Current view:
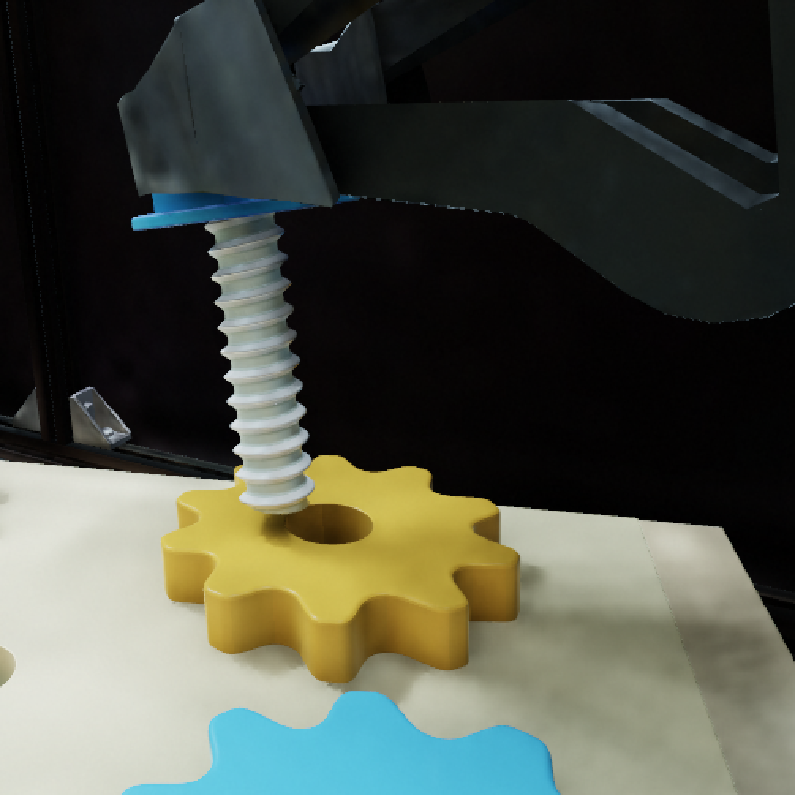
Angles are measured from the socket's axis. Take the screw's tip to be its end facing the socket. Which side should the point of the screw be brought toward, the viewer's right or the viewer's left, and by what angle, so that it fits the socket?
The viewer's left, 3.6°
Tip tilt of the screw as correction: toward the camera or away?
As correction, the tip should be tilted 6.7° away from the camera.
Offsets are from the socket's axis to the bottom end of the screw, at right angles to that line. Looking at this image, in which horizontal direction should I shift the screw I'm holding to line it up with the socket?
To the right.
